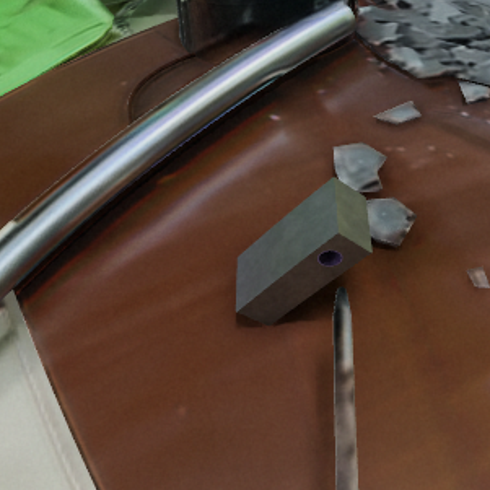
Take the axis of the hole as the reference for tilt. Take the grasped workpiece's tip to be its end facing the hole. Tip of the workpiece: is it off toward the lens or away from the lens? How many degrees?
Away from the lens, 5°
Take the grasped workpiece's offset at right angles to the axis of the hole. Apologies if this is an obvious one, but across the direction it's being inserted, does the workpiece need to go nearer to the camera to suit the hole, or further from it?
further
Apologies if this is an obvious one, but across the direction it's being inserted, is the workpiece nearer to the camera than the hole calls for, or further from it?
nearer
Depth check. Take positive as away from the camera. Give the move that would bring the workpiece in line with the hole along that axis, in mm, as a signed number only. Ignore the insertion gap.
+3.0
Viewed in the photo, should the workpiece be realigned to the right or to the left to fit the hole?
Left
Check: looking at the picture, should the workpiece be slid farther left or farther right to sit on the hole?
Farther left
